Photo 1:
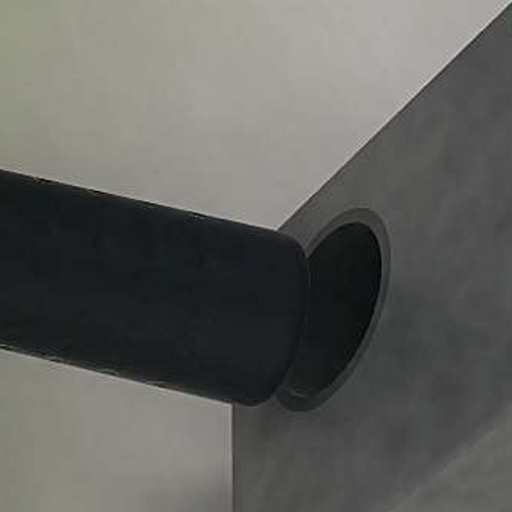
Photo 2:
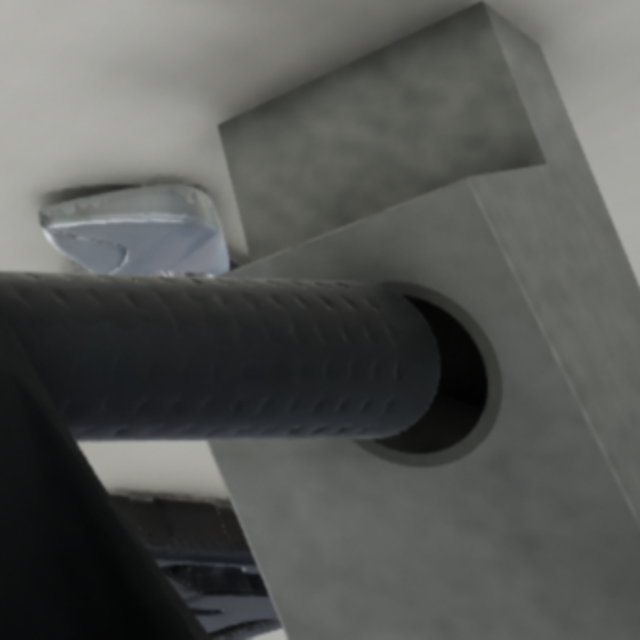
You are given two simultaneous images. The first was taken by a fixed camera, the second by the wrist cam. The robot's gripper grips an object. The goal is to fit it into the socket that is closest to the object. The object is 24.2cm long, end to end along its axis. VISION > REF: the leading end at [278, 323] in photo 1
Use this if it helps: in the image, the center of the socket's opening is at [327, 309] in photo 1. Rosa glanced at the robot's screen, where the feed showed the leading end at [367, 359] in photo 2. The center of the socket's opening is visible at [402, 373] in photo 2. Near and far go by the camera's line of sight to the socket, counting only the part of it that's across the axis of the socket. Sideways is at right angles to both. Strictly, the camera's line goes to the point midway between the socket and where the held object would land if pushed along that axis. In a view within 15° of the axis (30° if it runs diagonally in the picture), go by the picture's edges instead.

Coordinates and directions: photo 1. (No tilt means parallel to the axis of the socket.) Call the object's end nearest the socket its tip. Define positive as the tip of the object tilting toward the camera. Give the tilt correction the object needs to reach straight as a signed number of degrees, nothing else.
-6
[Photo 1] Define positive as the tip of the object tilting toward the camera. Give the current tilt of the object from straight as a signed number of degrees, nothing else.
6
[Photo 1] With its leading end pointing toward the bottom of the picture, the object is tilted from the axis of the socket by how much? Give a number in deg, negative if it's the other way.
-7
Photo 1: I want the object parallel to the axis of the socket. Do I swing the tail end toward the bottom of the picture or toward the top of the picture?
Up
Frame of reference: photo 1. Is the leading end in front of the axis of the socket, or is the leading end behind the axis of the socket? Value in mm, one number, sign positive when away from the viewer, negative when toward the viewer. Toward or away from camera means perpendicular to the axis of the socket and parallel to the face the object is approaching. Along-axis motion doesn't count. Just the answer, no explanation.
1.3
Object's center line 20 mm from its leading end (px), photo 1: [126, 287]
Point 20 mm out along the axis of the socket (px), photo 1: [190, 255]
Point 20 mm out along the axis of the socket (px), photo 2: [352, 396]
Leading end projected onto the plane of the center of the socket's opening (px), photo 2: [380, 354]
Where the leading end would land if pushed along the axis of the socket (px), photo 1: [312, 336]
